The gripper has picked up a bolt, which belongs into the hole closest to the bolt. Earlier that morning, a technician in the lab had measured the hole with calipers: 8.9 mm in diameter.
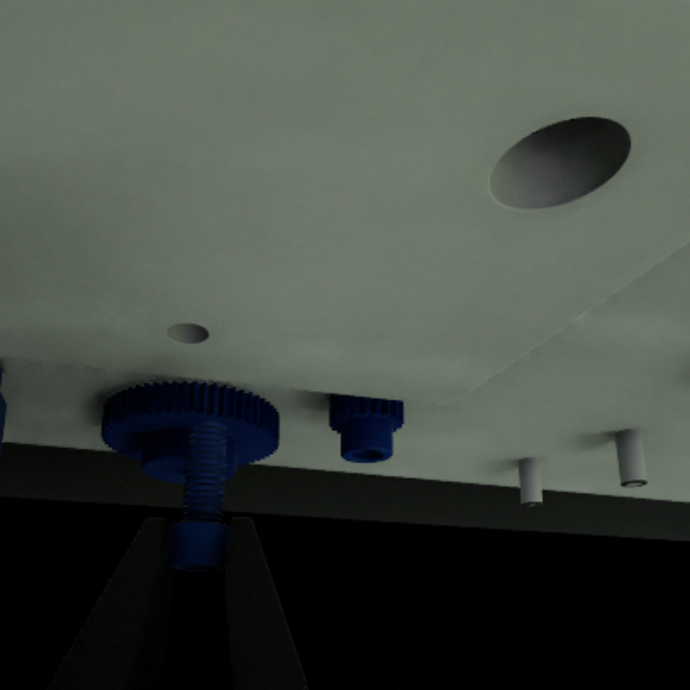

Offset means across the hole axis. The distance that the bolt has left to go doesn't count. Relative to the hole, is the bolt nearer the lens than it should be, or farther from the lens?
Nearer
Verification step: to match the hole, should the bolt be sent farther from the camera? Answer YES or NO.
YES
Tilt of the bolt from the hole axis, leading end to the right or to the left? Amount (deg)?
right, 1°
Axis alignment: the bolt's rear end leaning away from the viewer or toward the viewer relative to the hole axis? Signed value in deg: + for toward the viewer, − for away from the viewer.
-1
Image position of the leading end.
(207, 427)
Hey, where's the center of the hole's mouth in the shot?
(187, 334)
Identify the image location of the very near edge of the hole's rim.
(187, 323)
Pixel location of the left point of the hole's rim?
(167, 333)
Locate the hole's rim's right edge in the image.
(208, 335)
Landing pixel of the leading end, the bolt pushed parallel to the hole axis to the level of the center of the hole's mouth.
(212, 325)
